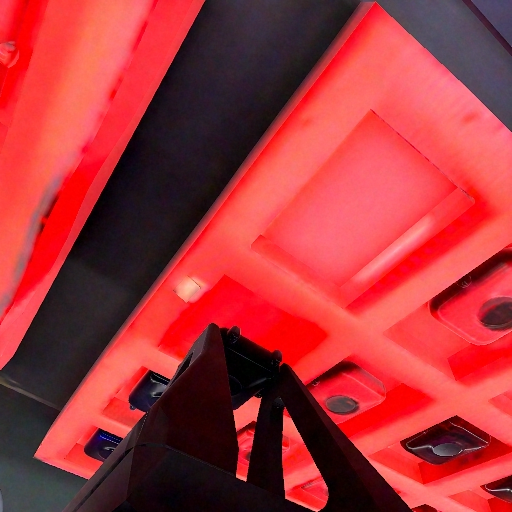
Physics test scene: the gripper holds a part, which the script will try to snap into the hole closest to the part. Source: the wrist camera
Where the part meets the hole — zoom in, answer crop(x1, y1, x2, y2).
crop(120, 170, 430, 480)
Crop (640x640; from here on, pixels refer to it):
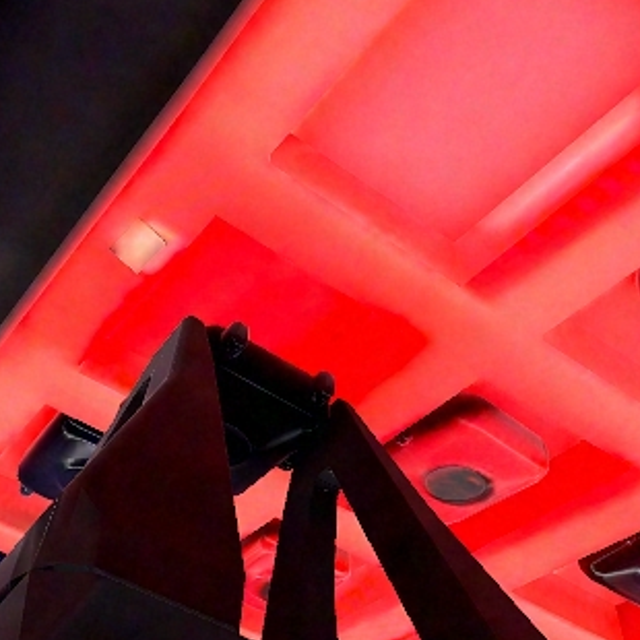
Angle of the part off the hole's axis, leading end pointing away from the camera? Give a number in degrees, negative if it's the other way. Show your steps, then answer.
Leading end at (221, 401)
10 mm back along its center line: (214, 440)
If it were straight, that would be at (213, 441)
The difference has a component of 0.7 px closer to the camera
At about 2.97 px/mm, that's 0.7 / 2.97 = 0.2 mm
Its rear end leans asin(0.2 / 10) = 1° that way, so its leading end points farther from the camera
=> 1
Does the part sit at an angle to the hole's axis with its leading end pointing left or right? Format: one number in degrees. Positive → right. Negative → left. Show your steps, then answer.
Leading end at (221, 401)
10 mm back along its center line: (214, 440)
If it were straight, that would be at (213, 441)
The difference has a component of 0.4 px right
At about 4.87 px/mm, that's 0.4 / 4.87 = 0.1 mm
Its rear end leans asin(0.1 / 10) = 1° that way, so its leading end points left
=> -1
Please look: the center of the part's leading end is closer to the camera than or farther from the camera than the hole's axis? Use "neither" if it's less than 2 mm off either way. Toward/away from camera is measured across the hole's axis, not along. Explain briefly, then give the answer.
Leading end at (221, 401), hole at (231, 351)
Gap along the axis ≈ 9.7 mm
Pushed straight in, it lands at (228, 366)
Its miss has a component of 15.6 px farther from the camera
Scale that way ≈ 2.99 px/mm
Offset = 15.6 / 2.99 = 5.2 mm
=> farther
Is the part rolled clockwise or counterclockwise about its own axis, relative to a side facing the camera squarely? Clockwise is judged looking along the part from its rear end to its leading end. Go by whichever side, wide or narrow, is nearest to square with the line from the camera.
clockwise
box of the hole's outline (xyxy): [74, 211, 405, 458]
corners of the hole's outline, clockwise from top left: (217, 211), (405, 330), (241, 458), (74, 370)
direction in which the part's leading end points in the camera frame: [0.08, -0.54, 0.84]
